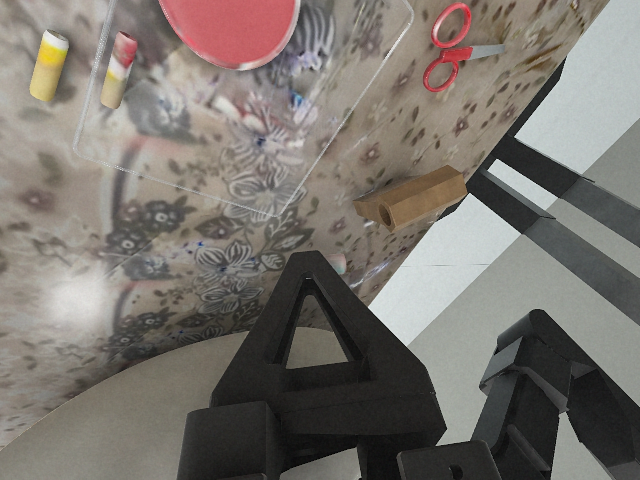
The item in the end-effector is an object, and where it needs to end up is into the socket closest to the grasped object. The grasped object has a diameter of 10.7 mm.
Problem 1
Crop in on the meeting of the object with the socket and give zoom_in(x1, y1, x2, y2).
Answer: zoom_in(280, 190, 420, 330)
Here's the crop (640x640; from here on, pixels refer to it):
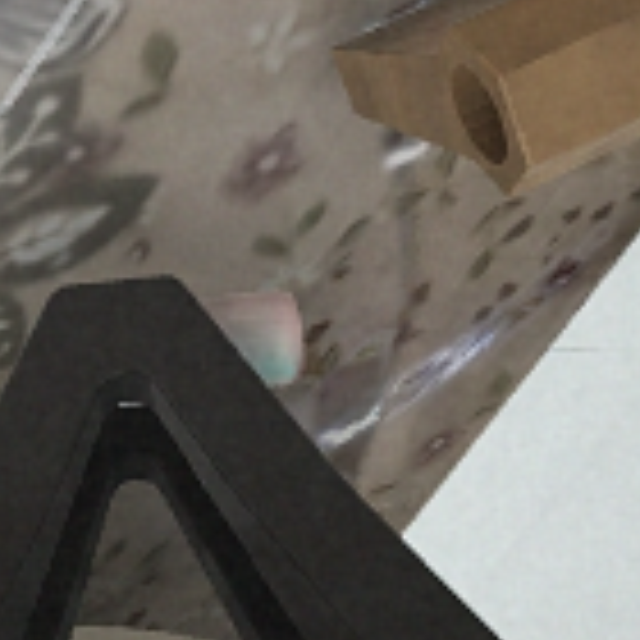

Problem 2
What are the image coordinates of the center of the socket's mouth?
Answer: (478, 114)

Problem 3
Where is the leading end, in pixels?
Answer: (295, 335)

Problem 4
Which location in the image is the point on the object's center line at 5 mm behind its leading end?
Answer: (252, 340)

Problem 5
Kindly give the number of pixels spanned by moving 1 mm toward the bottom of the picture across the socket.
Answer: 8.9

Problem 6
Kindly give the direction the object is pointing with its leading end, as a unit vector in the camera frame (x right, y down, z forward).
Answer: [0.99, -0.12, 0.08]

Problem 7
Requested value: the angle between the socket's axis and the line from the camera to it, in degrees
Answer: 71 degrees

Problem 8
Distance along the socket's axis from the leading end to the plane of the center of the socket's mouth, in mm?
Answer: 28.9 mm

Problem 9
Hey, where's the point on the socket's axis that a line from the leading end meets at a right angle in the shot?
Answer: (247, 220)

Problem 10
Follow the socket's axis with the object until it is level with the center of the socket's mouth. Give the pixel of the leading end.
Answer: (521, 228)

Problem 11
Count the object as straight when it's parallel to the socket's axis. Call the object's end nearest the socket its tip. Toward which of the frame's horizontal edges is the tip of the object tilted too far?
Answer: Toward the bottom edge

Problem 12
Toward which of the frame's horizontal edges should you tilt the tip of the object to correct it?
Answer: Toward the top edge

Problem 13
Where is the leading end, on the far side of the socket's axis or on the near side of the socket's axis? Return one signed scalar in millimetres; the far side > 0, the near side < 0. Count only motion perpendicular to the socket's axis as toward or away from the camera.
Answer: 3.7
